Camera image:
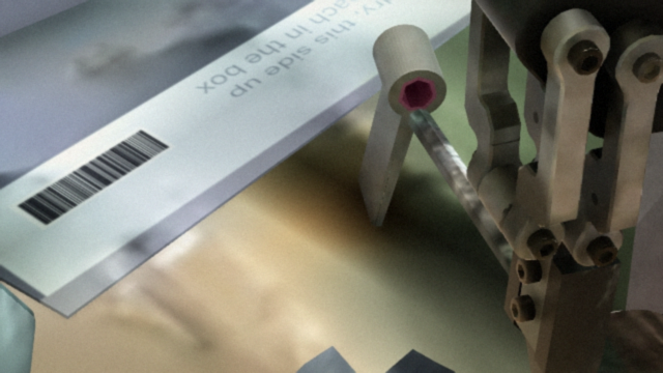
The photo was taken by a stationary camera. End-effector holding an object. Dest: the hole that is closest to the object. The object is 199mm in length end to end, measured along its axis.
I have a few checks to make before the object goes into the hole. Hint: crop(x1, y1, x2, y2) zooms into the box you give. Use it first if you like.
crop(350, 40, 490, 180)
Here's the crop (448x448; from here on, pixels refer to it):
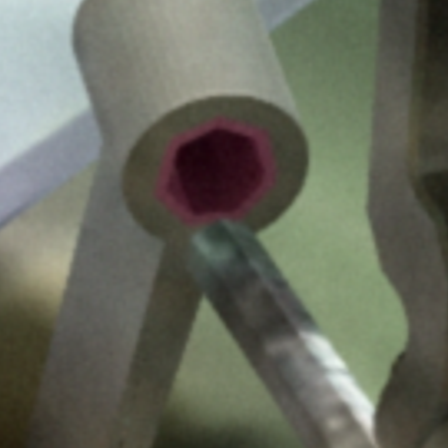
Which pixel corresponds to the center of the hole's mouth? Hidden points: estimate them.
x=215, y=172
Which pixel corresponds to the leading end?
x=219, y=248
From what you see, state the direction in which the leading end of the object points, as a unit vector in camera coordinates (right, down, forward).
[-0.32, -0.62, 0.72]
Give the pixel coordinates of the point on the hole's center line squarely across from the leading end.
x=228, y=207
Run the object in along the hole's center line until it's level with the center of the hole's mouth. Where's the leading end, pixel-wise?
x=206, y=212
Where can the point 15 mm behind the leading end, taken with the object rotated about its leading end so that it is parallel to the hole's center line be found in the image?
x=257, y=358
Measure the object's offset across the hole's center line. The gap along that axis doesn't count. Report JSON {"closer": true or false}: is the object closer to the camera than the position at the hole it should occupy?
{"closer": false}
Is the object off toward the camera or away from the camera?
away from the camera
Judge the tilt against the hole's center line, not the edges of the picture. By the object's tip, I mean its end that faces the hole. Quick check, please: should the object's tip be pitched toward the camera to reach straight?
No
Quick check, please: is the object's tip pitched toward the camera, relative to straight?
Yes
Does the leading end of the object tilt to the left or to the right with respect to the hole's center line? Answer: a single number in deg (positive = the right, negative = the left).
-8
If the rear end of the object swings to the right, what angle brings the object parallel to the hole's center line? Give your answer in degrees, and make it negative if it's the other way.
-8
